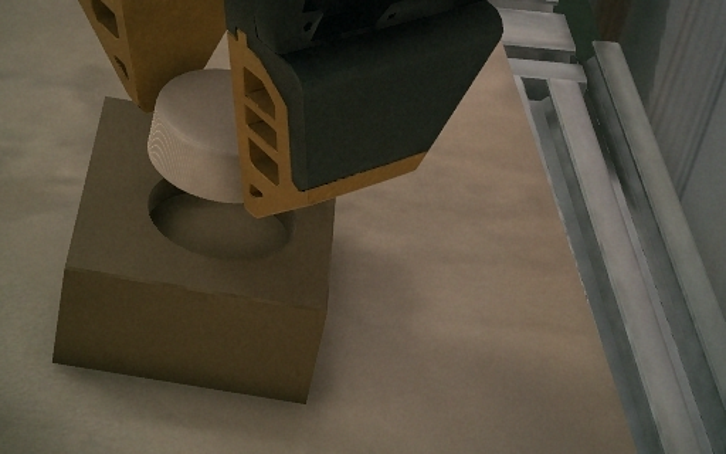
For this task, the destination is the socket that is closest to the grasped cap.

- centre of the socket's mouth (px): x=222, y=212
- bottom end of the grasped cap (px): x=222, y=156
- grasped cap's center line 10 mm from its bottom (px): x=229, y=122
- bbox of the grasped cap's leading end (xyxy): [147, 110, 297, 203]
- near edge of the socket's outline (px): x=214, y=258
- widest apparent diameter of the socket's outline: 150 px
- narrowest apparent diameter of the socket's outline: 91 px
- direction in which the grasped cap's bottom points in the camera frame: [-0.20, 0.77, 0.61]
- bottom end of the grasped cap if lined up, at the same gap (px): x=234, y=148
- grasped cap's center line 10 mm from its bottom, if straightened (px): x=228, y=122
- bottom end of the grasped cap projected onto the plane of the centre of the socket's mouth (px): x=210, y=220
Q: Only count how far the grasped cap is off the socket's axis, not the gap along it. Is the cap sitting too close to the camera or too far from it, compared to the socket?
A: Too close
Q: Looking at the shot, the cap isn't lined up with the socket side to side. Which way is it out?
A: Left
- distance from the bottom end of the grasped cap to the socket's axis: 0.47 cm
